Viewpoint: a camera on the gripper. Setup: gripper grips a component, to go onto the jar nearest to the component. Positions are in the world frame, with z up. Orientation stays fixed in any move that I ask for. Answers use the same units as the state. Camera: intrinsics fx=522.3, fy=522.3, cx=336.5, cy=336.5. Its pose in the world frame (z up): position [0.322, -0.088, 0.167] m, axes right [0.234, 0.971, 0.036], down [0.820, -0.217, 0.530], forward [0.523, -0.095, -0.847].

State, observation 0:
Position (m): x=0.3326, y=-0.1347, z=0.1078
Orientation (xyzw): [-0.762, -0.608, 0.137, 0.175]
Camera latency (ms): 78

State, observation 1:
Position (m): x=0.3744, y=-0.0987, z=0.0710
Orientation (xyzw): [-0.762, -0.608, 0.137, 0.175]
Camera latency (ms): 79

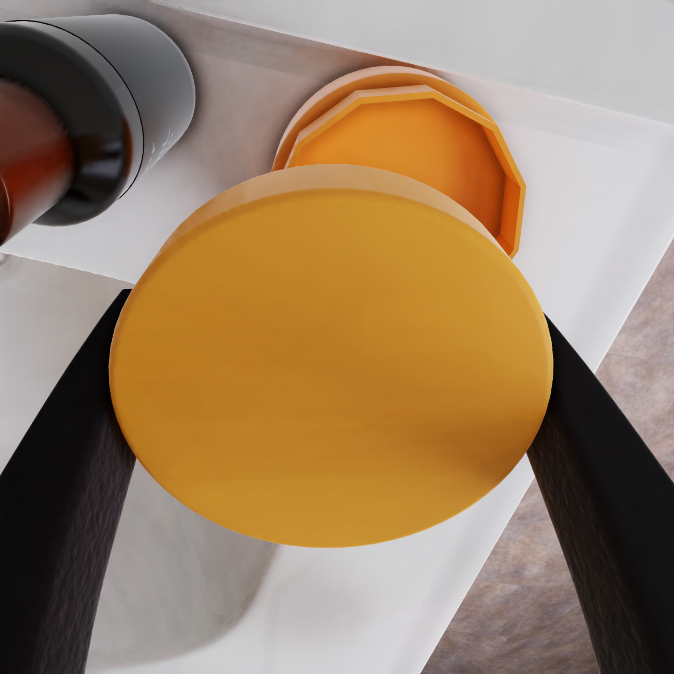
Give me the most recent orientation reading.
[-0.762, -0.608, 0.137, 0.175]

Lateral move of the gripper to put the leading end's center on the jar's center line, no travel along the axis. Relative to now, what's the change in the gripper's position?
x=-0.0038, y=0.0203, z=0.0000

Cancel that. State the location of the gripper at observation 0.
x=0.3326, y=-0.1347, z=0.1078
